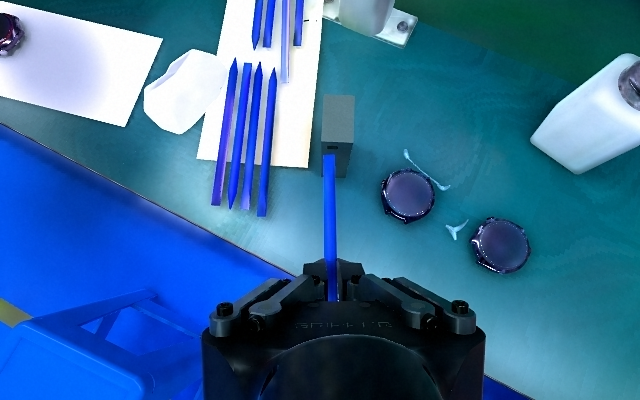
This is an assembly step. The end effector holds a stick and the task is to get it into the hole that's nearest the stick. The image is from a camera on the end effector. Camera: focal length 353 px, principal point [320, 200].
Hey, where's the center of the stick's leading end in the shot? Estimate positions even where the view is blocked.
[329, 154]
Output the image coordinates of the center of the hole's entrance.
[331, 147]
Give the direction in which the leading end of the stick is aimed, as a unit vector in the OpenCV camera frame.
[0.00, -0.94, 0.33]
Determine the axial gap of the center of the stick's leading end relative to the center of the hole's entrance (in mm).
8.4 mm
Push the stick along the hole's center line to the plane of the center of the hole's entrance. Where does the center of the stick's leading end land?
[329, 144]
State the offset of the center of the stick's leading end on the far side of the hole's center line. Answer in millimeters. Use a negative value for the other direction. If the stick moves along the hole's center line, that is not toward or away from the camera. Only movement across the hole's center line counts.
-6.2
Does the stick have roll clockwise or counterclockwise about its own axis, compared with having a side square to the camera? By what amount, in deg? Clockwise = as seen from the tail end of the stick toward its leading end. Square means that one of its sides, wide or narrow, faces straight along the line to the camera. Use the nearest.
Can't tell exactly from this view: probably between 21° clockwise and 20° counterclockwise. I'd look again from closer, or from another side.
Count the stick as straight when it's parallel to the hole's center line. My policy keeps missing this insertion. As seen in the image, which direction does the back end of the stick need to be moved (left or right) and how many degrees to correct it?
Left, 3 degrees
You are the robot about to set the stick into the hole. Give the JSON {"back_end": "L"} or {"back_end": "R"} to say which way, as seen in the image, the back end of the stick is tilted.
{"back_end": "R"}
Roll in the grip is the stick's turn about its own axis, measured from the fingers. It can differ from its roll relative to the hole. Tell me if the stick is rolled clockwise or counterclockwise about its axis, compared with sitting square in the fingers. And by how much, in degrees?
Can't tell exactly from this view: probably between 3° counterclockwise and 44° counterclockwise. A closer look or another angle would help.
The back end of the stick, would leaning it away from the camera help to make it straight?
Yes
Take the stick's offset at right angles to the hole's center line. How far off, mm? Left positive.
1.8 mm
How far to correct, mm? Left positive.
-1.8 mm
